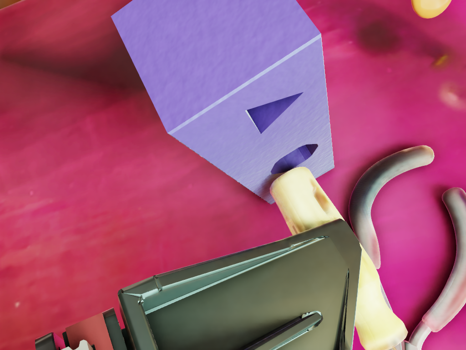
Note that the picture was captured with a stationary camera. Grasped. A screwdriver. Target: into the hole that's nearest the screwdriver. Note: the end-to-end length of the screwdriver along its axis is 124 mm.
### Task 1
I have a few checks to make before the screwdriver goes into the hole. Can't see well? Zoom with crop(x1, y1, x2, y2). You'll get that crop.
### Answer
crop(160, 60, 450, 350)
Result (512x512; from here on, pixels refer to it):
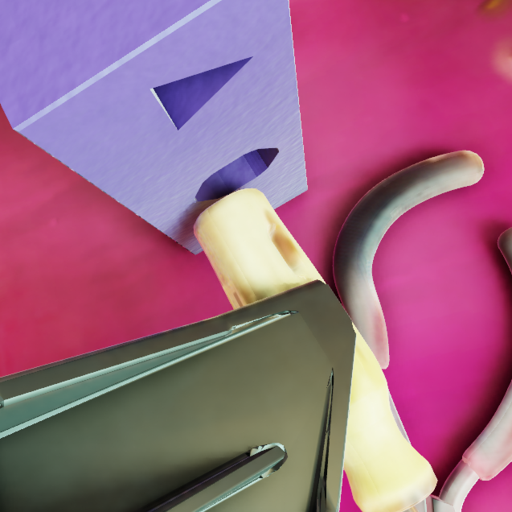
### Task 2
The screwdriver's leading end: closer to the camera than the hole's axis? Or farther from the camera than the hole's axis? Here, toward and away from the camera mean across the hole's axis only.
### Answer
farther
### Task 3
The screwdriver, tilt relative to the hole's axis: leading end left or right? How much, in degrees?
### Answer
0°
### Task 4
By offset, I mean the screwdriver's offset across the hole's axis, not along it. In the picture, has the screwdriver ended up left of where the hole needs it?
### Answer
Yes
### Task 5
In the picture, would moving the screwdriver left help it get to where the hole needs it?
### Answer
No
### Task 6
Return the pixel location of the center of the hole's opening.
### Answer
[236, 175]
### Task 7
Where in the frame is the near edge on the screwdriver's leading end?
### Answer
[218, 198]
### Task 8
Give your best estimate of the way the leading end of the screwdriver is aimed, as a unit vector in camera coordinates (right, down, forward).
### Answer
[-0.46, -0.83, 0.32]
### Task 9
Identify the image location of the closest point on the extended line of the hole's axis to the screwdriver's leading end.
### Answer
[244, 188]
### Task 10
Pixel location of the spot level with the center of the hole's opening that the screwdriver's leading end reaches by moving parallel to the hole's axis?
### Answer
[216, 194]
